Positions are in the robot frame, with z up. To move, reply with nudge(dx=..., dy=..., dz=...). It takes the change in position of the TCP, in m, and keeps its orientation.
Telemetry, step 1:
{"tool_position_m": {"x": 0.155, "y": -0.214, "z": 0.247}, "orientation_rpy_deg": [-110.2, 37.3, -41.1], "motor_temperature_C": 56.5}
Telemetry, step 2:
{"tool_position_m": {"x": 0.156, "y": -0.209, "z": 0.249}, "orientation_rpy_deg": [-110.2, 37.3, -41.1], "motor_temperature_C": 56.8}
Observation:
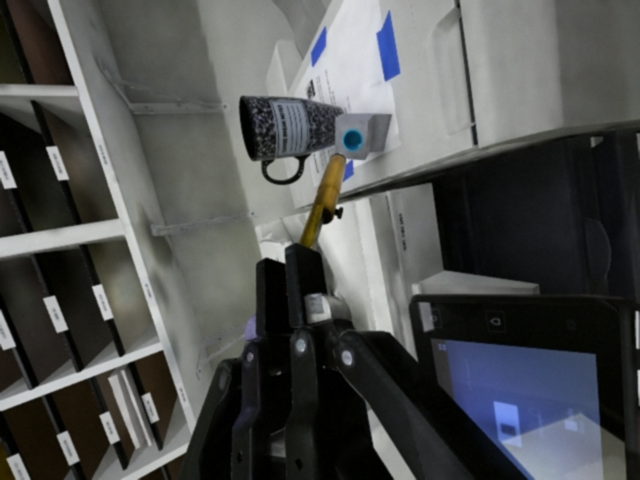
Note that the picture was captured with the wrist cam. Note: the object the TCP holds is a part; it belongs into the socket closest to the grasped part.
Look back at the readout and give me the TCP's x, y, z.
{"x": 0.156, "y": -0.209, "z": 0.249}

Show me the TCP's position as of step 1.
{"x": 0.155, "y": -0.214, "z": 0.247}
